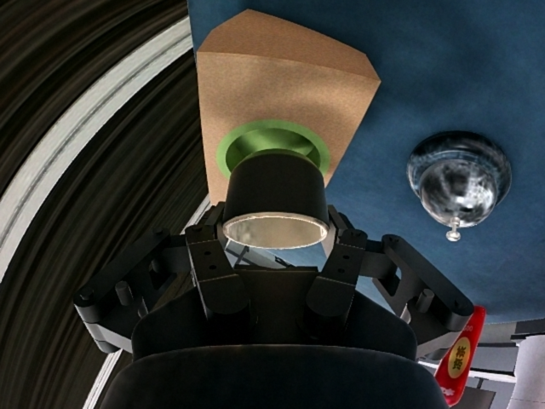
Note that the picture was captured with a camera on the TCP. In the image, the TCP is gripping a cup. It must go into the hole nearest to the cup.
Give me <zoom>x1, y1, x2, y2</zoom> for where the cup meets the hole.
<zoom>190, 60, 390, 260</zoom>
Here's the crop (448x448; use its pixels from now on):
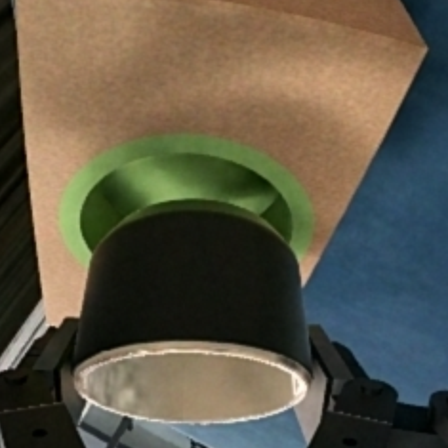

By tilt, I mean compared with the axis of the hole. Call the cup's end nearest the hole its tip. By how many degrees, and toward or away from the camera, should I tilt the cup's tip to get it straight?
6 degrees, away from the camera.

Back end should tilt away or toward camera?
toward

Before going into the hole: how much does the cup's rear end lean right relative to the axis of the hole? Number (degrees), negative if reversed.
1

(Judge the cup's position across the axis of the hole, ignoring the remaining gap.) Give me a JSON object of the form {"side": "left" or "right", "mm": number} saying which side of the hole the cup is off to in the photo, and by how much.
{"side": "right", "mm": 2.7}

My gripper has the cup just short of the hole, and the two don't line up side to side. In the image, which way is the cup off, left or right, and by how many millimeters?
Right, 2.7 mm
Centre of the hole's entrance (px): (185, 232)
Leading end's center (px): (194, 250)
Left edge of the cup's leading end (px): (107, 248)
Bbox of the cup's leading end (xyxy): [107, 195, 282, 291]
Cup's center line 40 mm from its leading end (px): (191, 387)
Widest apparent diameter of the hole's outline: 213 px
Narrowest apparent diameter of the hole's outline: 139 px
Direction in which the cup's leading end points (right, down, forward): [0.03, -0.90, 0.43]
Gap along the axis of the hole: 6.6 mm
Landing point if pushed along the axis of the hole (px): (195, 232)
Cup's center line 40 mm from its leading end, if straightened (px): (190, 381)
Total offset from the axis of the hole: 2.8 mm
